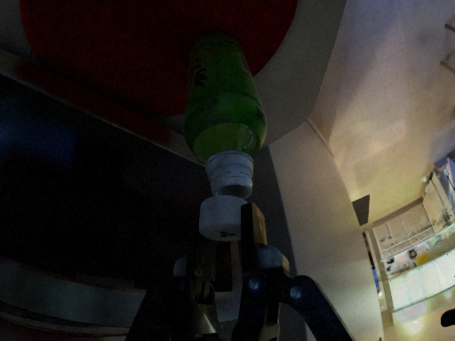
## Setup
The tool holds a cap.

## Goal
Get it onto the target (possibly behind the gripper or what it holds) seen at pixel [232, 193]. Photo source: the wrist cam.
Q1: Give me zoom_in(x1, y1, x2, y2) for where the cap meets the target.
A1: zoom_in(170, 150, 270, 250)
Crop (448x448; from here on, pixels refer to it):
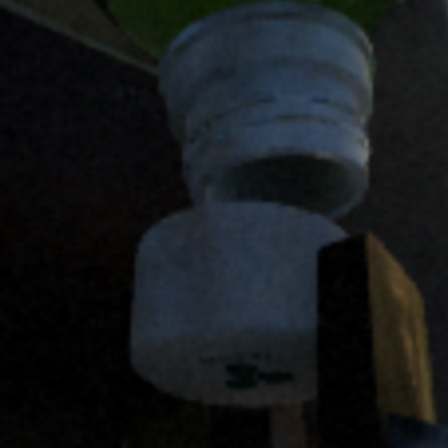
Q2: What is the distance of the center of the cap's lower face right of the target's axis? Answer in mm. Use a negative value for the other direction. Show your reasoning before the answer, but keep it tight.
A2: Leading end at (247, 254), target at (280, 194)
Gap along the axis ≈ 7.5 mm
Pushed straight on, it lands at (242, 205)
Its miss has a component of 38.8 px left
Scale that way ≈ 7.17 px/mm
Offset = 38.8 / 7.17 = 5.4 mm
Answer: -5.4
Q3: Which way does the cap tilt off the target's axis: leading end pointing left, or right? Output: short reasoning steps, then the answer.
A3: Leading end at (247, 254)
10 mm back along its center line: (245, 320)
If it were straight, that would be at (253, 321)
The difference has a component of 7.1 px left
At about 7.6 px/mm, that's 7.1 / 7.6 = 0.9 mm
Its rear end leans asin(0.9 / 10) = 5° that way, so its leading end points right
Answer: right
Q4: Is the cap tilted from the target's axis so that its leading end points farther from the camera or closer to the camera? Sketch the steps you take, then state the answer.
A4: If it were straight, the cap would be seen about 65° from end-on
It's seen about 62° from end-on
Its rear end leans 65 - 62 = 3° closer to the camera, so its leading end points farther from the camera
Answer: farther
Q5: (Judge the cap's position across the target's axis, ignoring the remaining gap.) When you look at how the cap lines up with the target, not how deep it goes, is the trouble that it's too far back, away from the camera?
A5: Yes
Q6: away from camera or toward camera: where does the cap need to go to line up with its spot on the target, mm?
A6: toward camera, 2.1 mm
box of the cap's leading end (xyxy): [138, 196, 356, 301]
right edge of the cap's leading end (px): (356, 251)
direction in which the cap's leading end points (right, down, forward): [0.01, -0.78, 0.62]
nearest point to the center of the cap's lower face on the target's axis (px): (286, 243)
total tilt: 6°
